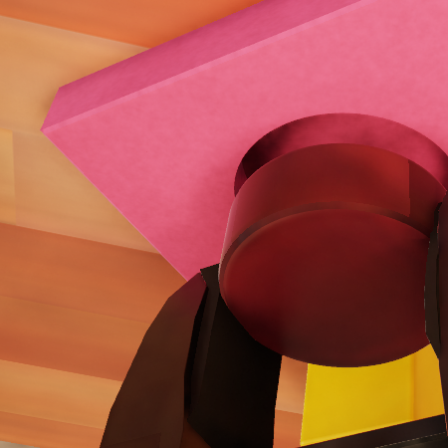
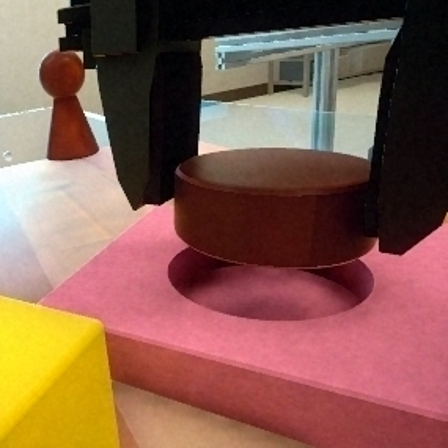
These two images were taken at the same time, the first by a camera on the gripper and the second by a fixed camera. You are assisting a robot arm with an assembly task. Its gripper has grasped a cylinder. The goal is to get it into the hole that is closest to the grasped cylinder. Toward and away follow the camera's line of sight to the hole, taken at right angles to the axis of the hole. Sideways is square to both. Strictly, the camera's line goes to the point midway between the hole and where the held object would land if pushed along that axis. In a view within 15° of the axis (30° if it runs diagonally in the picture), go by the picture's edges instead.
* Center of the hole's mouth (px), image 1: (347, 199)
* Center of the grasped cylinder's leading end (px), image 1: (344, 227)
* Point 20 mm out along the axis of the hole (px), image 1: (341, 281)
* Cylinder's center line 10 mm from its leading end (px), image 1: (342, 267)
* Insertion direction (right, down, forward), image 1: [0.07, -0.71, 0.70]
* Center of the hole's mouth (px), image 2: (261, 269)
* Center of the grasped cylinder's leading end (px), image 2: (266, 233)
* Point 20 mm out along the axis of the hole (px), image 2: (262, 190)
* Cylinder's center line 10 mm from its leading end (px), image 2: (269, 192)
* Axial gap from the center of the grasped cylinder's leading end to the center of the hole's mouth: 8.8 mm
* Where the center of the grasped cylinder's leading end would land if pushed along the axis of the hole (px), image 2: (266, 266)
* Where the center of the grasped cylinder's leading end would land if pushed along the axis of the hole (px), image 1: (346, 193)

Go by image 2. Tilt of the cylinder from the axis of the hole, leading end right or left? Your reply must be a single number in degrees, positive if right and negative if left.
-4

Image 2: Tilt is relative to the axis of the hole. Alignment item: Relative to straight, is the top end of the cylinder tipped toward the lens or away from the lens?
The top end is tipped 2° away from the lens.

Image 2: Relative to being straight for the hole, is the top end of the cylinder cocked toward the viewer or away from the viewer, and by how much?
Away from the viewer, 2°

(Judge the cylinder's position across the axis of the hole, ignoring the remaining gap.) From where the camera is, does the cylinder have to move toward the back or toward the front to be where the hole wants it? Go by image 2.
front

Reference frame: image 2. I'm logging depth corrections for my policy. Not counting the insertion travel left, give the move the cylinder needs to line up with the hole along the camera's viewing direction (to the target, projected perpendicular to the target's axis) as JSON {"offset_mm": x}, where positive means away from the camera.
{"offset_mm": -1.5}
